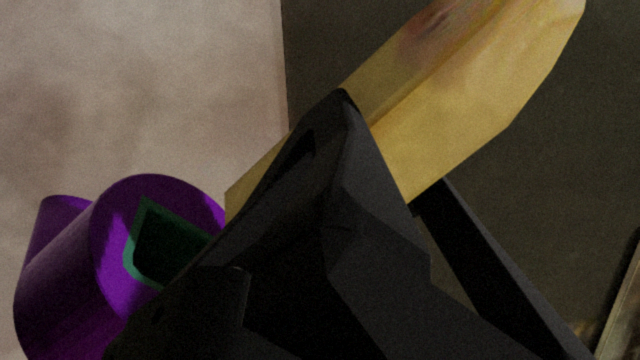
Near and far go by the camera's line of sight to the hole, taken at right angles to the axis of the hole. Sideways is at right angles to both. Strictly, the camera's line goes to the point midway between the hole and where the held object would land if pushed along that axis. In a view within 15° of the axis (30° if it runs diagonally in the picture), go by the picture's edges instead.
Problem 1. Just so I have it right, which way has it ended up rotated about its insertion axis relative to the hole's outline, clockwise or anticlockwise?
Anticlockwise
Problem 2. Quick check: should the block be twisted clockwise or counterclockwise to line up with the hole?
clockwise
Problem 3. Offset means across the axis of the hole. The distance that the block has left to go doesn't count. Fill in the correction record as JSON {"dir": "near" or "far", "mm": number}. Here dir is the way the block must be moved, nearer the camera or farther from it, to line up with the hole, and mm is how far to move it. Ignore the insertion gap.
{"dir": "near", "mm": 3.7}
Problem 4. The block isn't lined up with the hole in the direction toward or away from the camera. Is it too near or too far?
Too far
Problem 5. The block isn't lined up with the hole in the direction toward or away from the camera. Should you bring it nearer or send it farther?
Nearer
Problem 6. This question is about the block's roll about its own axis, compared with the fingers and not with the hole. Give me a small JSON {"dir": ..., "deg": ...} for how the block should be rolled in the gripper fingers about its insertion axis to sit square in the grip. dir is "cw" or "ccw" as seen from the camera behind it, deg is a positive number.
{"dir": "cw", "deg": 9}
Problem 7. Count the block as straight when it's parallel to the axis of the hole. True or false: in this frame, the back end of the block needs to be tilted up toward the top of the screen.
False
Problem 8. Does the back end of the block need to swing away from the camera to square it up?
No
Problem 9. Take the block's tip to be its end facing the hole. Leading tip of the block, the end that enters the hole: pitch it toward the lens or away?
Away
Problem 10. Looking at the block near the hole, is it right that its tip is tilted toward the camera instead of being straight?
Yes
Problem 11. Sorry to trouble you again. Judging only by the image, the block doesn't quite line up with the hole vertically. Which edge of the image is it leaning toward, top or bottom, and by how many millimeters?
Bottom, 10.3 mm
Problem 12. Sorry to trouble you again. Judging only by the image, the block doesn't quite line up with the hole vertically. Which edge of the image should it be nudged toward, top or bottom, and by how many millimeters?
Top, 10.3 mm
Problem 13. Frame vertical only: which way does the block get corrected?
Toward the top
